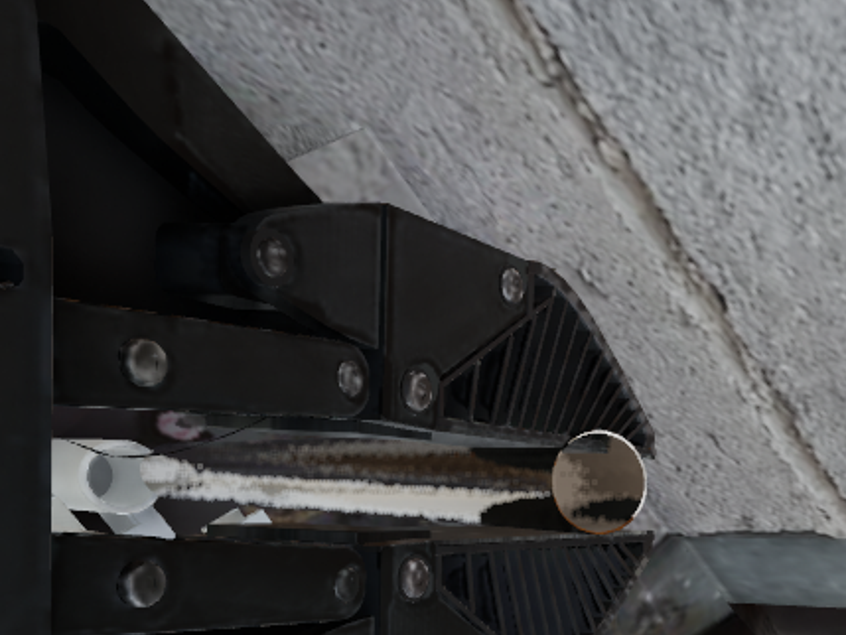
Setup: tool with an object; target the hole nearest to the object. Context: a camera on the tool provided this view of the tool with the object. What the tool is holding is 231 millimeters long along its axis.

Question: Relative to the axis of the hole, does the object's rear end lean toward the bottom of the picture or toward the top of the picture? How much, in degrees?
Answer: 0°
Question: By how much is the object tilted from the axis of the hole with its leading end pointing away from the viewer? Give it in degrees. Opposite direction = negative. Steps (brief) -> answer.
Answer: Leading end at (174, 471)
50 mm back along its center line: (228, 472)
If it were straight, that would be at (266, 475)
The difference has a component of 36.8 px toward the viewer
At about 4.27 px/mm, that's 36.8 / 4.27 = 8.6 mm
Its rear end leans asin(8.6 / 50) = 10° that way, so its leading end points away from the viewer
Answer: 10
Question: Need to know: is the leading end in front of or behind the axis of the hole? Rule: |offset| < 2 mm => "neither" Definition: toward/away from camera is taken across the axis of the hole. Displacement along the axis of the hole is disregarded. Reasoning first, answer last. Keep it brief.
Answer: Leading end at (174, 471), hole at (122, 477)
Gap along the axis ≈ 3.2 mm
Pushed straight in, it lands at (168, 470)
Its miss has a component of 45.9 px away from the viewer
Scale that way ≈ 4.19 px/mm
Offset = 45.9 / 4.19 = 11.0 mm
Answer: Behind
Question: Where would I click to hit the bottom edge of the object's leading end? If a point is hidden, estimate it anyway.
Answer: (173, 498)
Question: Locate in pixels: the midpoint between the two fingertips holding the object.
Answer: (585, 492)
